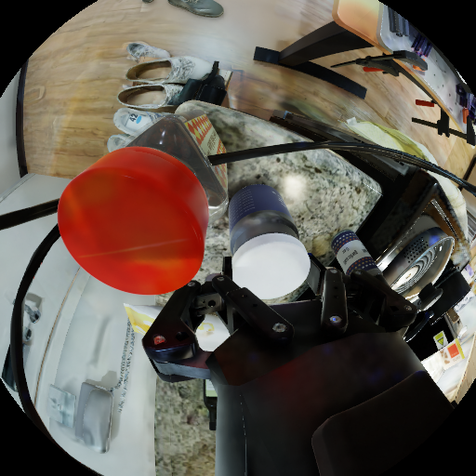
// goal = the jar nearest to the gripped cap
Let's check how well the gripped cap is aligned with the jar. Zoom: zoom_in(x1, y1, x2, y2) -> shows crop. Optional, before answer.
zoom_in(180, 200, 310, 330)
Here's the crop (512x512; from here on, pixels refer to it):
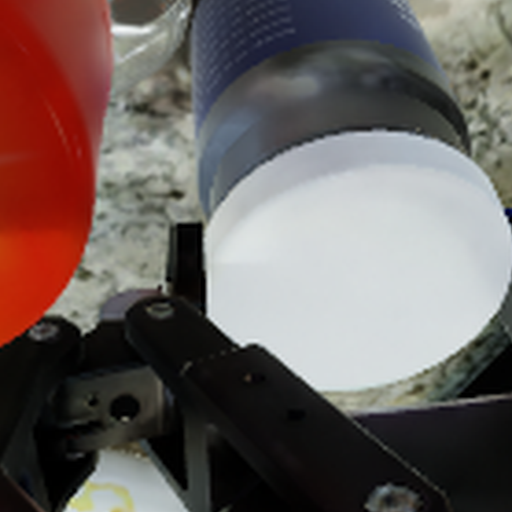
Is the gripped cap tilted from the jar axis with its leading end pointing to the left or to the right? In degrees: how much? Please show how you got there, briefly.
Leading end at (354, 258)
10 mm back along its center line: (362, 291)
If it were straight, that would be at (363, 295)
The difference has a component of 0.3 px to the left
At about 4.91 px/mm, that's 0.3 / 4.91 = 0.1 mm
Its tail end leans asin(0.1 / 10) = 1° that way, so its leading end points to the right
=> Right, 1 degree
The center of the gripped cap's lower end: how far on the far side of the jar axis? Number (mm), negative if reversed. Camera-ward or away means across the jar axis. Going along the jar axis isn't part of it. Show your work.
Leading end at (354, 258), jar at (348, 228)
Gap along the axis ≈ 5.4 mm
Pushed straight on, it lands at (349, 239)
Its miss has a component of 10.9 px further from the camera
Scale that way ≈ 3.02 px/mm
Offset = 10.9 / 3.02 = 3.6 mm
=> 3.6
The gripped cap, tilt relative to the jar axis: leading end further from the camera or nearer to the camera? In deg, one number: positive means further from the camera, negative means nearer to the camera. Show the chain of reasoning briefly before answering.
If it were straight, the gripped cap would be seen about 51° from end-on
It's seen about 44° from end-on
Its tail end leans 51 - 44 = 7° nearer to the camera, so its leading end points further from the camera
=> 7
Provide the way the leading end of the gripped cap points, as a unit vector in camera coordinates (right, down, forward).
[-0.03, -0.57, 0.82]
